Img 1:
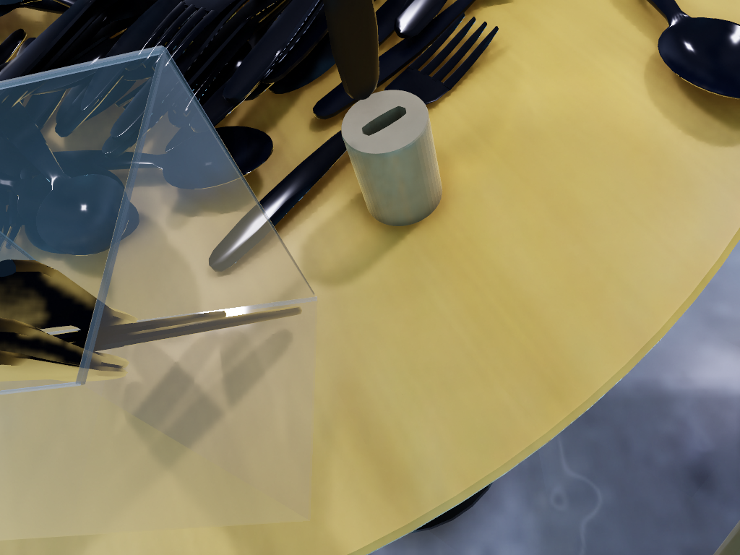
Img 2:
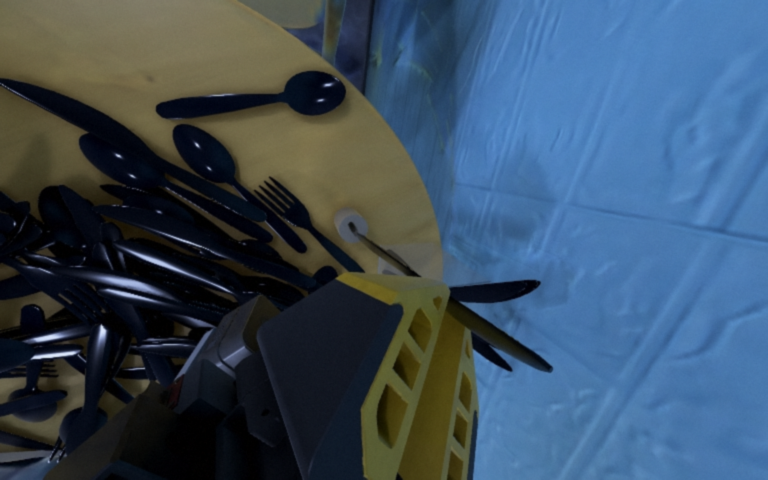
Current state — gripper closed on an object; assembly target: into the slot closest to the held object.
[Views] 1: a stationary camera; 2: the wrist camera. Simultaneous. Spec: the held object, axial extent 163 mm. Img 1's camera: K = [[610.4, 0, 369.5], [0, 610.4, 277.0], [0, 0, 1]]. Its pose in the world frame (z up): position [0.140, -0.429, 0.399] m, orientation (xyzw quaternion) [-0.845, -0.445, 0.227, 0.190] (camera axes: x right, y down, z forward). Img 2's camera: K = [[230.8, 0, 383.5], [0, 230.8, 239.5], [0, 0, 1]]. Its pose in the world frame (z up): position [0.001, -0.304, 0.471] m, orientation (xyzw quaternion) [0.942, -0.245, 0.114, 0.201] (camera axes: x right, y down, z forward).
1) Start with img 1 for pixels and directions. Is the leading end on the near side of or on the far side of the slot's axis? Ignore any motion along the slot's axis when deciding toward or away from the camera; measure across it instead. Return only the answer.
near side

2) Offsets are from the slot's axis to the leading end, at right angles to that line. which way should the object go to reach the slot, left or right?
right

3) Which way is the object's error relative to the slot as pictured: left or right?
Left

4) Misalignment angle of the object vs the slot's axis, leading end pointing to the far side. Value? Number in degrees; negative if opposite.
6

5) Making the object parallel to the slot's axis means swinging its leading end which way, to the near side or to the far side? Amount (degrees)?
near side, 6°

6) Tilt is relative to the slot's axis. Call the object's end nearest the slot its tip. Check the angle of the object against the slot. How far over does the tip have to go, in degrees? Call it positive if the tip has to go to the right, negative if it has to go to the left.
+3°

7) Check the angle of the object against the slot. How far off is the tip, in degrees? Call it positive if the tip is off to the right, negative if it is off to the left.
-3°
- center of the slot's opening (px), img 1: [384, 120]
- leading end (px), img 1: [364, 95]
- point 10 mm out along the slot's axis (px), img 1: [377, 95]
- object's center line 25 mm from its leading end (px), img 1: [350, 24]
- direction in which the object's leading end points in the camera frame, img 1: [0.14, 0.45, 0.88]
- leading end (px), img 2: [358, 236]
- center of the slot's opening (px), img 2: [353, 229]
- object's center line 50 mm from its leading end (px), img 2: [381, 253]
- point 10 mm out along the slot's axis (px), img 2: [355, 232]
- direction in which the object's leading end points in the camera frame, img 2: [-0.41, -0.24, 0.88]
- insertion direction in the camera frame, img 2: [-0.31, -0.32, 0.89]
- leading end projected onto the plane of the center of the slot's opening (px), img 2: [355, 232]
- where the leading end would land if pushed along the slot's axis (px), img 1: [374, 127]
